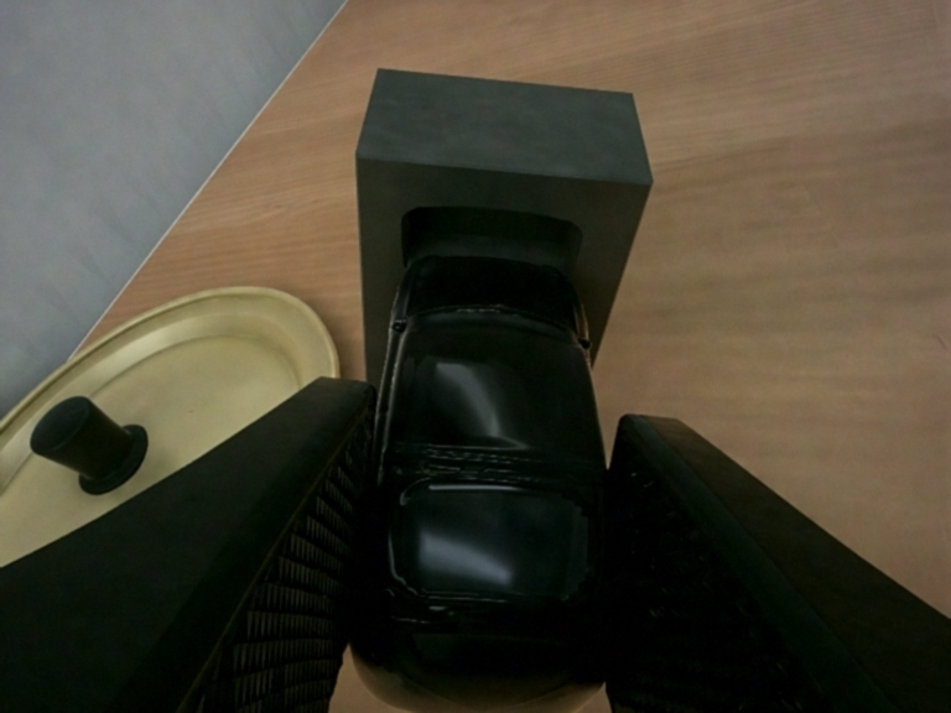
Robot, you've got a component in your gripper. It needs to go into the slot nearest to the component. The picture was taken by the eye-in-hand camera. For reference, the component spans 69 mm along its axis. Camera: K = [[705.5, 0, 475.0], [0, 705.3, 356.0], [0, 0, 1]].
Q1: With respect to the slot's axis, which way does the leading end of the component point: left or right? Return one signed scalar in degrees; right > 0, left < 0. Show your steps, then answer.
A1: Leading end at (488, 272)
50 mm back along its center line: (483, 536)
If it were straight, that would be at (480, 557)
The difference has a component of 2.5 px right
At about 8.8 px/mm, that's 2.5 / 8.8 = 0.3 mm
Its back end leans asin(0.3 / 50) = 0° that way
So: 0
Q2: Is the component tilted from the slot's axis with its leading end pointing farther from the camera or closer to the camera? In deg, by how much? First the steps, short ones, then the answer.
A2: Leading end at (488, 272)
50 mm back along its center line: (483, 536)
If it were straight, that would be at (480, 557)
The difference has a component of 19.5 px closer to the camera
At about 4.13 px/mm, that's 19.5 / 4.13 = 4.7 mm
Its back end leans asin(4.7 / 50) = 5° that way, so its leading end points farther from the camera
So: 5 deg farther
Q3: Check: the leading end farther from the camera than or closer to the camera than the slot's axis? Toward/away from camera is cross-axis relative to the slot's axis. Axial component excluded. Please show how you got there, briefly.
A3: Leading end at (488, 272), slot at (490, 243)
Gap along the axis ≈ 0.8 mm
Pushed straight in, it lands at (488, 269)
Its miss has a component of 25.1 px farther from the camera
Scale that way ≈ 4.8 px/mm
Offset = 25.1 / 4.8 = 5.2 mm
So: Farther
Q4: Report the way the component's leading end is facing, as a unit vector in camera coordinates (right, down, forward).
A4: [0.03, -0.68, 0.74]
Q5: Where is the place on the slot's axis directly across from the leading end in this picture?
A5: (490, 247)
